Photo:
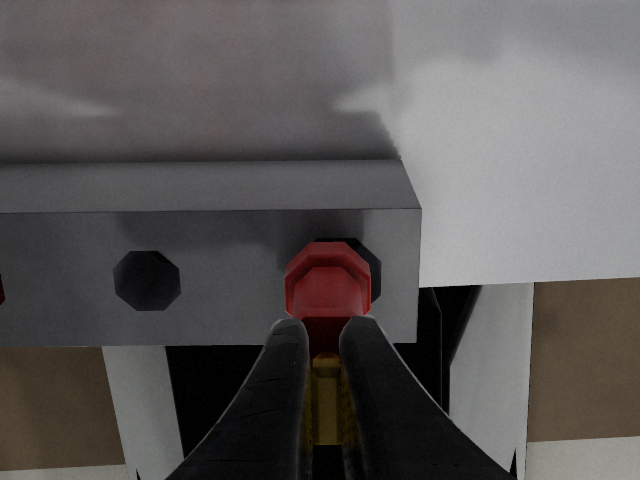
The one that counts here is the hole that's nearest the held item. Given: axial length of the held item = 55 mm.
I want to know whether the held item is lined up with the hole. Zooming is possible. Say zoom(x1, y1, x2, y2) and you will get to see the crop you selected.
zoom(180, 140, 520, 480)
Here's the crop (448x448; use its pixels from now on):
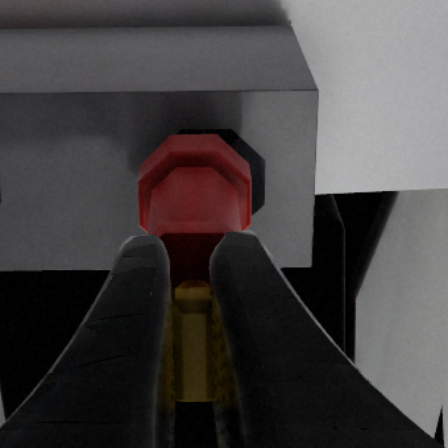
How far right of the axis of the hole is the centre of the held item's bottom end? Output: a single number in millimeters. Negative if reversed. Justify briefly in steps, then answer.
Leading end at (194, 183), hole at (206, 183)
Gap along the axis ≈ 6.0 mm
Pushed straight in, it lands at (194, 169)
Its miss has a component of 11.6 px left
Scale that way ≈ 5.46 px/mm
Offset = 11.6 / 5.46 = 2.1 mm
Final answer: -2.1
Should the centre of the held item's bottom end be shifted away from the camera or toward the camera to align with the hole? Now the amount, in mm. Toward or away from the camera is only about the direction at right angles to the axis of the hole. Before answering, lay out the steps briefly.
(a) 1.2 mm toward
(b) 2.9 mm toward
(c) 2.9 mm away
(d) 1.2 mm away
Leading end at (194, 183), hole at (206, 183)
Gap along the axis ≈ 6.0 mm
Pushed straight in, it lands at (194, 169)
Its miss has a component of 14.4 px toward the camera
Scale that way ≈ 4.98 px/mm
Offset = 14.4 / 4.98 = 2.9 mm
Final answer: c
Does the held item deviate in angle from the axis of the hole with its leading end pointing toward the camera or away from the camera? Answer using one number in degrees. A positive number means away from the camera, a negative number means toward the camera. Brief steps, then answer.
If it were straight, the held item would be seen about 25° from end-on
It's seen about 23° from end-on
Its rear end leans 25 - 23 = 2° toward the camera, so its leading end points away from the camera
Final answer: +2
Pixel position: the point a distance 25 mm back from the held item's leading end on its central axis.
(194, 246)
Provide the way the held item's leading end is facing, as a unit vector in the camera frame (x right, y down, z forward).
[0.01, -0.33, 0.94]
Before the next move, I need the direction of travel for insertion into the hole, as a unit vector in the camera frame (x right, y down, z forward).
[0.00, -0.37, 0.93]
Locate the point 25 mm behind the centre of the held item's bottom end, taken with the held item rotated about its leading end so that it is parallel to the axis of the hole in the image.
(196, 252)
